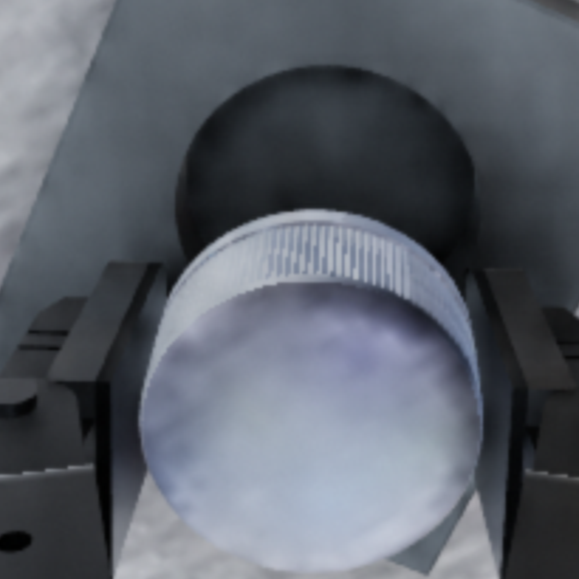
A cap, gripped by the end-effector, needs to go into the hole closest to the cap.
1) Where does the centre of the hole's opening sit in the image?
[327, 212]
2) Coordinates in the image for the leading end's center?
[316, 353]
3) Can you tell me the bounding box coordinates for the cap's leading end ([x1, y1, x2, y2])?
[159, 209, 472, 486]
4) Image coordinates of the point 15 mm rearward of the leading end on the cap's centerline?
[312, 420]
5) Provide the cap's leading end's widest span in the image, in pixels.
314 px
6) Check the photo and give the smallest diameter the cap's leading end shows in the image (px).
277 px
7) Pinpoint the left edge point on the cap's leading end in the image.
[159, 340]
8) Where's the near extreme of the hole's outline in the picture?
[341, 65]
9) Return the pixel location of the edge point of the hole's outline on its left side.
[174, 198]
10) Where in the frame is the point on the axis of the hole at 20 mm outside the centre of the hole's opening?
[321, 279]
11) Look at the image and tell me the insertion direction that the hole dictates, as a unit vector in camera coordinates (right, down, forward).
[0.00, -0.29, 0.96]
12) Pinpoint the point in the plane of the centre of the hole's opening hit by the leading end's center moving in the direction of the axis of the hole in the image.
[320, 308]
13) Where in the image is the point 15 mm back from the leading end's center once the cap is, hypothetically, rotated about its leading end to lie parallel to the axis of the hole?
[310, 419]
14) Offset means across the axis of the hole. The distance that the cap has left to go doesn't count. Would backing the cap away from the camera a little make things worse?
Yes
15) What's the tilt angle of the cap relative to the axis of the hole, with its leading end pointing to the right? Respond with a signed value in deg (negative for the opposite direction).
-0.8
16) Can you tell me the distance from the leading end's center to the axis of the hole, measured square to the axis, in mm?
14.2 mm
